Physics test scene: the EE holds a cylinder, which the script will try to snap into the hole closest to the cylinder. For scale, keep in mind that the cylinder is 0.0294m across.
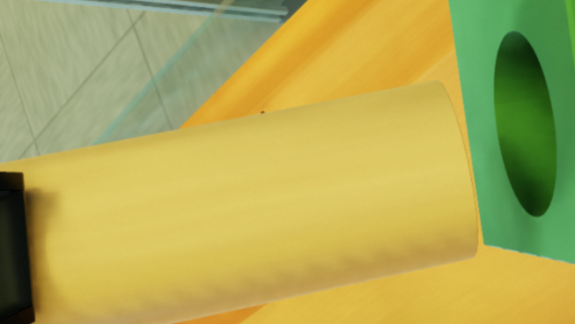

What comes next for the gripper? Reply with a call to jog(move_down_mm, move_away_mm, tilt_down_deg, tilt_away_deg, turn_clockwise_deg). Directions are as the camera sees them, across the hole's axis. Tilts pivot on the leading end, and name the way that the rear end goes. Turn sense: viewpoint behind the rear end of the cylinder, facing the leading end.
jog(-5.5, -2.3, -3, -4, 0)
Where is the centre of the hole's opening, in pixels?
(522, 124)
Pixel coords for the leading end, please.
(453, 169)
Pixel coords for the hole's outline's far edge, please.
(496, 129)
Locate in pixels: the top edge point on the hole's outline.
(509, 31)
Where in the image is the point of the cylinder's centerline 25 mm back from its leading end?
(301, 200)
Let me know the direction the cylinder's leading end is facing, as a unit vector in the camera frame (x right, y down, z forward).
[0.97, -0.20, 0.13]
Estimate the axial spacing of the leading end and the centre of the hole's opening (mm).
11.9
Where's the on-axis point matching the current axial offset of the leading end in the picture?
(452, 134)
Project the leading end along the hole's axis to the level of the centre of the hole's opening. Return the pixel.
(523, 158)
